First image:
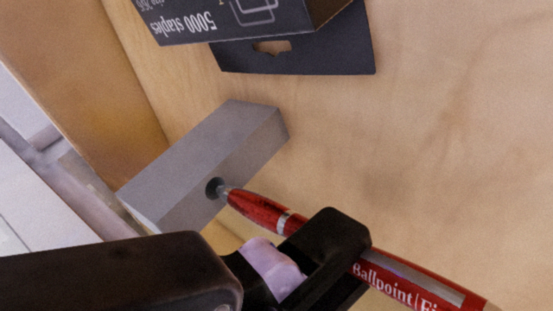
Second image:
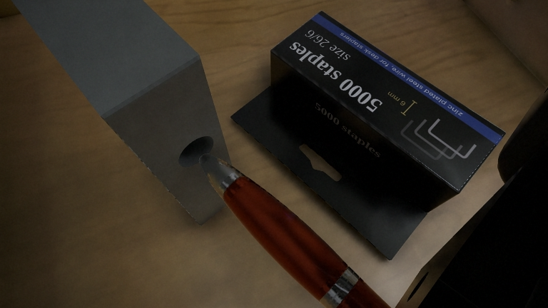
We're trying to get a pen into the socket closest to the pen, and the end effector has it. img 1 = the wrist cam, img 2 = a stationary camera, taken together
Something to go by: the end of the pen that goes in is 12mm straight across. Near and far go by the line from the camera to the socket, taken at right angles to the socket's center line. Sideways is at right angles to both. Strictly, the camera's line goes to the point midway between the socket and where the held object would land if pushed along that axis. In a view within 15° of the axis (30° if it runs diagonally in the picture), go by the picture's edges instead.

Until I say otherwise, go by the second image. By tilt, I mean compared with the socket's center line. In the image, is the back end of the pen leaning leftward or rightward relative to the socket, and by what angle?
Rightward, 4°
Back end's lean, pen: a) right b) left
a
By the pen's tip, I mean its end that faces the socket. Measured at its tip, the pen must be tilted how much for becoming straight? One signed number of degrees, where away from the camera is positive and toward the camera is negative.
-2°
